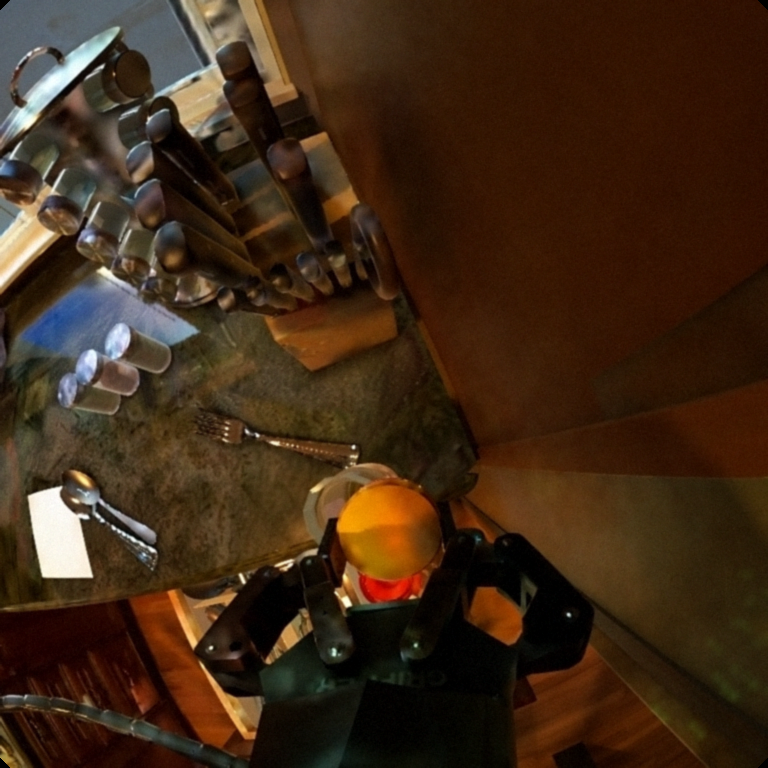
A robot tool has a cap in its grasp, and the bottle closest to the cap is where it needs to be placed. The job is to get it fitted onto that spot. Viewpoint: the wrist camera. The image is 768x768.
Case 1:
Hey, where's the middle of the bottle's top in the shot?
(342, 515)
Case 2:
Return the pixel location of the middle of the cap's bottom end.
(391, 524)
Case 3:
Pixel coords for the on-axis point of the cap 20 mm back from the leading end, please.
(388, 532)
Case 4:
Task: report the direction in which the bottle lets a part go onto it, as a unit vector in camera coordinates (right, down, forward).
[0.09, 0.20, 0.98]
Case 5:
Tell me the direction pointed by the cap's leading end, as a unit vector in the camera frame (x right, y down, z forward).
[0.08, 0.16, 0.98]
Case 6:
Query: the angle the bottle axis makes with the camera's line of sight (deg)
14°
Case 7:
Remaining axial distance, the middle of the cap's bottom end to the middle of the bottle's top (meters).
Unclear when looking along the axis: probably 0.000 to 0.016 m. A side view would help.
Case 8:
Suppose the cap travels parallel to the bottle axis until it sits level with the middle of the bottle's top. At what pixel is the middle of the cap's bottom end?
(392, 522)
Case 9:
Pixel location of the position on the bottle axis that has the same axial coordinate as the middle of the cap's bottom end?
(340, 517)
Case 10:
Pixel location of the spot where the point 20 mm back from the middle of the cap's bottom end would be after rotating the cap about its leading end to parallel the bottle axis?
(388, 531)
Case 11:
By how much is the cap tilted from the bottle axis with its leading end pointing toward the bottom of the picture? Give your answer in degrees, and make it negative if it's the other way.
-2
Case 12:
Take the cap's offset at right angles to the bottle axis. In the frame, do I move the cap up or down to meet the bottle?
up
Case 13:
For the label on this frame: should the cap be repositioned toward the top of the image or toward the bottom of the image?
Top
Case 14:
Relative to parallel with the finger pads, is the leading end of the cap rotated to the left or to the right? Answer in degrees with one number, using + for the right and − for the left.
-1
